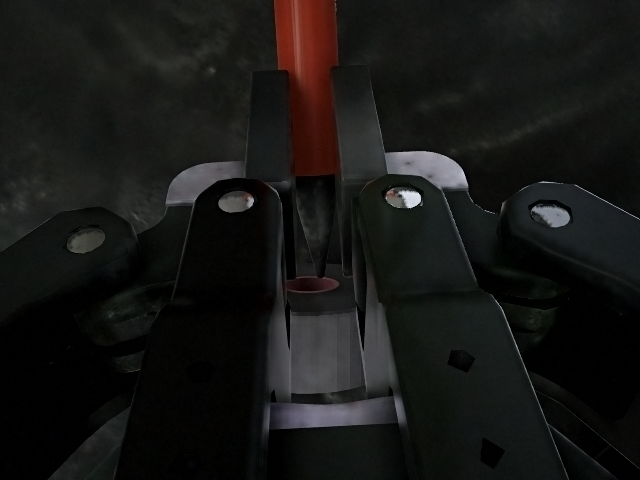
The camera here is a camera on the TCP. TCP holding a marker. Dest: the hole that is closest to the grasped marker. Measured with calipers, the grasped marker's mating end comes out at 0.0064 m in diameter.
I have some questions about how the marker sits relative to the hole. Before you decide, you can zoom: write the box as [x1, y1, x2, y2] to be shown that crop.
[250, 100, 460, 310]
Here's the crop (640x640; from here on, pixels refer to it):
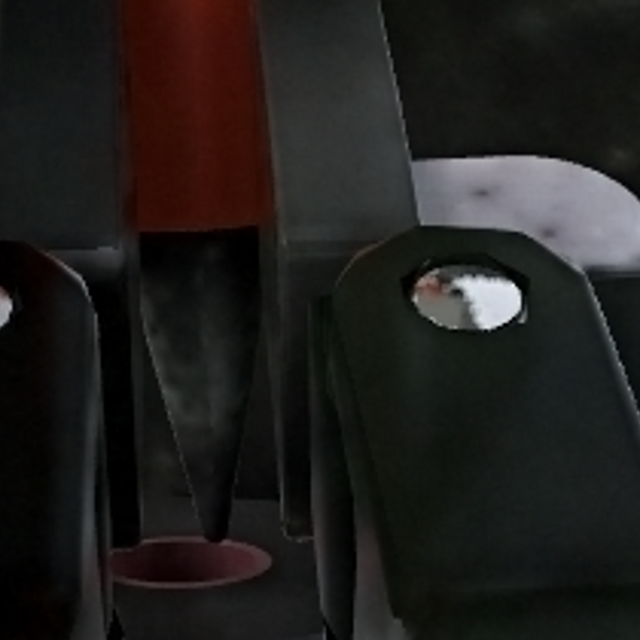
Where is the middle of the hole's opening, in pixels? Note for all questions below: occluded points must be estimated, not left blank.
(179, 561)
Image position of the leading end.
(216, 542)
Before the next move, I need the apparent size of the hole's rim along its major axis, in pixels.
154 px
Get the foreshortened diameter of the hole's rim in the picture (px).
42 px
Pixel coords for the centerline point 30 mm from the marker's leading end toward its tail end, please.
(190, 107)
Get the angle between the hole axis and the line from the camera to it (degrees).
74°
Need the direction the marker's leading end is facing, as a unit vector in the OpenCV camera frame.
[0.06, 0.98, 0.19]
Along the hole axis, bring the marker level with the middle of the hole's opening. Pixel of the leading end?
(216, 569)
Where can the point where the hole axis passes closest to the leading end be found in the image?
(179, 534)
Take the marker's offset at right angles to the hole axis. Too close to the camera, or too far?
Too close.
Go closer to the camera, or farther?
Farther.
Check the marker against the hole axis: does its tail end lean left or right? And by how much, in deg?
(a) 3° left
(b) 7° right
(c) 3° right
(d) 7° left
a
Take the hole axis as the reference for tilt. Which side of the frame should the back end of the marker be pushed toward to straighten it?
Right
